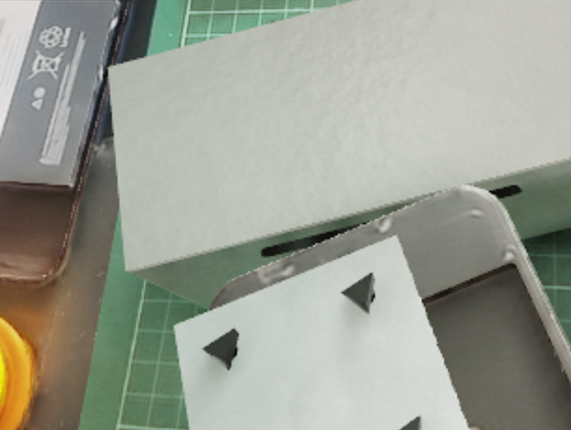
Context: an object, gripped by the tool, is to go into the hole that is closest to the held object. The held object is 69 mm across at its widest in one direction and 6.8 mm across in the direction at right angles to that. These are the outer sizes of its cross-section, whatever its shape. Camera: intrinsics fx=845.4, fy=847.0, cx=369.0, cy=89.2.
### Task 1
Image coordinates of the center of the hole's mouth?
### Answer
[389, 221]

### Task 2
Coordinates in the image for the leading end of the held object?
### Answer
[343, 232]

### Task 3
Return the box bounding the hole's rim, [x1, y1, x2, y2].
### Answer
[260, 185, 522, 257]

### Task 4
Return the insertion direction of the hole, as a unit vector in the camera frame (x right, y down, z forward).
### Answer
[-0.21, -0.88, 0.42]

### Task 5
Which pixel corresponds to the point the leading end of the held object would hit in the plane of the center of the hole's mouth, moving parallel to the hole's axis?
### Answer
[334, 186]

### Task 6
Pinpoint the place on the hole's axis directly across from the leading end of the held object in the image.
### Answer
[398, 260]

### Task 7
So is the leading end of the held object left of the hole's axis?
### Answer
yes

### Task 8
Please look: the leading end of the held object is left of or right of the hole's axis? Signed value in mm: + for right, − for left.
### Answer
-11.3

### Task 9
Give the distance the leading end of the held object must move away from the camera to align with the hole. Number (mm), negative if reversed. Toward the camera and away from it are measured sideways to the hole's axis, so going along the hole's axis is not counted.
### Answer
36.8

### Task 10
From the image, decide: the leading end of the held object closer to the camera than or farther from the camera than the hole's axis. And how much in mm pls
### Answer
closer, 36.8 mm

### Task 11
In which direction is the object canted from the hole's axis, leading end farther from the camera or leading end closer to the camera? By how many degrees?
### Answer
farther, 5.0°

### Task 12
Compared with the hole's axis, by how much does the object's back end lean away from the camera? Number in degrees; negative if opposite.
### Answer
-5.0

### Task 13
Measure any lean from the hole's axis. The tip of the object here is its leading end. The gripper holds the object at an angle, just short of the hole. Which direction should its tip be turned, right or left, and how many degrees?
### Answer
Right, 8.1 degrees
